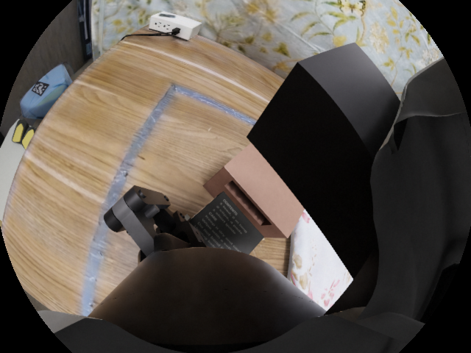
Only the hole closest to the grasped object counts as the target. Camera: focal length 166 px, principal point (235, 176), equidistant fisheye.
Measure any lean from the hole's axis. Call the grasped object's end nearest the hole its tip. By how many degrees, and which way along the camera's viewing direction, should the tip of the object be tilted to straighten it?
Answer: 3° away from the camera

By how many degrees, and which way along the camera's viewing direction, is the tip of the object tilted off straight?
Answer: 3° toward the camera

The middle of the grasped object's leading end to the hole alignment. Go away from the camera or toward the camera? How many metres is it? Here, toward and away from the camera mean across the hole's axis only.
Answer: Can't tell exactly from this view: probably between 0.0010 m toward and 0.0110 m away. I'd look again from closer, or from another side.

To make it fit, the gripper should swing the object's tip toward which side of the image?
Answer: Left

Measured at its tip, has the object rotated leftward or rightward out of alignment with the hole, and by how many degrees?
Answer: Rightward, 4°

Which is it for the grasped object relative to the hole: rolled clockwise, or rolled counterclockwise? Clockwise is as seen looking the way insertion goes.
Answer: counterclockwise

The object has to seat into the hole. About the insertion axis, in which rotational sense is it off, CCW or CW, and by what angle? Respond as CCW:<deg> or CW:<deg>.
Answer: CCW:3

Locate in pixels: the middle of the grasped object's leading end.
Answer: (240, 215)

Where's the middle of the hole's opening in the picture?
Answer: (247, 205)

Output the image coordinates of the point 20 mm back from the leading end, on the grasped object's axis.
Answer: (228, 227)

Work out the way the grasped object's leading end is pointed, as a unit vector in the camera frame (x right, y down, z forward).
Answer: [0.67, -0.58, 0.46]

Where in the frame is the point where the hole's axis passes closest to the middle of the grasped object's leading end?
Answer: (239, 215)

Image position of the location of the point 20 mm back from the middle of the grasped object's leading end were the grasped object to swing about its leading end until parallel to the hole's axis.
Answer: (229, 228)
